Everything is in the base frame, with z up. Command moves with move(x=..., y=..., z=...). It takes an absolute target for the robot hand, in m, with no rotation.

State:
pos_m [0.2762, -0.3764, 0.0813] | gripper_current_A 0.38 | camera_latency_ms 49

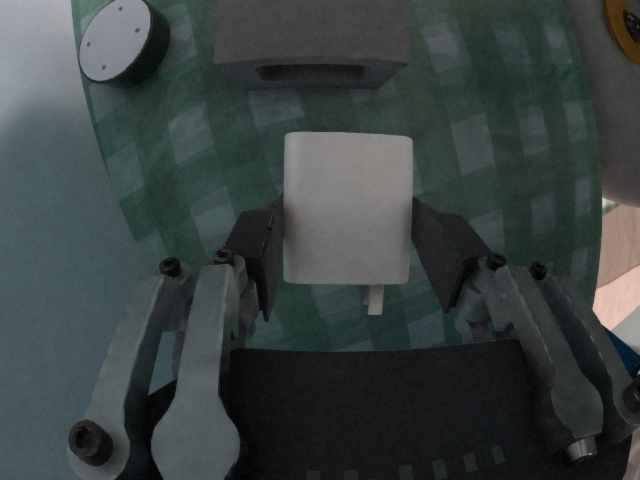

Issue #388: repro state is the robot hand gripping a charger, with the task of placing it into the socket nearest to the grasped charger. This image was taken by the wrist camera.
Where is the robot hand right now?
[0.2762, -0.3764, 0.0813]
